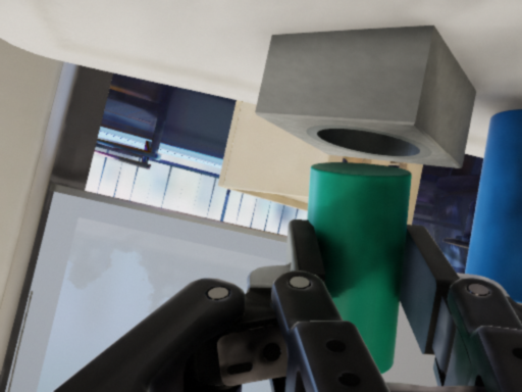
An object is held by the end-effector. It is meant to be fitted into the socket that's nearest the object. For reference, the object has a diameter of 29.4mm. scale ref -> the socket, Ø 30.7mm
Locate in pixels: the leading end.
[360, 168]

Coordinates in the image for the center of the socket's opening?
[367, 143]

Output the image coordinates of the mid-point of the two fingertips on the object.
[351, 247]

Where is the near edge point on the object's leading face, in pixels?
[360, 175]

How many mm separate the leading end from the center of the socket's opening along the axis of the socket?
8 mm

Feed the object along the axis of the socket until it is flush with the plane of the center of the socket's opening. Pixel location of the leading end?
[365, 141]

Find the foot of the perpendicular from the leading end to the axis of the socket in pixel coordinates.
[362, 170]

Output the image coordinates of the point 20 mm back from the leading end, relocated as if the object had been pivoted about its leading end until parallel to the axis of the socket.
[346, 235]

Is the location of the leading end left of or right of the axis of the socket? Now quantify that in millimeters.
1 mm left

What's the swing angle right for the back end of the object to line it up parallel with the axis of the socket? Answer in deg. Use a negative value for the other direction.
-6.7

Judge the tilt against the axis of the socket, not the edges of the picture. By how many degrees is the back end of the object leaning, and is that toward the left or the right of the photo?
6.7°, toward the right.

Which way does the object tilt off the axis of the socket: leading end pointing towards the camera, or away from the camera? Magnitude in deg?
16.2 deg towards

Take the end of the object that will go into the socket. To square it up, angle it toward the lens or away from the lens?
Away from the lens

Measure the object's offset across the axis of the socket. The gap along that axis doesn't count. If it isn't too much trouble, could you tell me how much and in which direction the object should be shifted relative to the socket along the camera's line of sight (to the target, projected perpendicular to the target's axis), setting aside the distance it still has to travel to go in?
2 mm away from the camera

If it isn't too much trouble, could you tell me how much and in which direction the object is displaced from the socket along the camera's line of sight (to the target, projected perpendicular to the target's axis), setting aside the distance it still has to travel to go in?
2 mm toward the camera
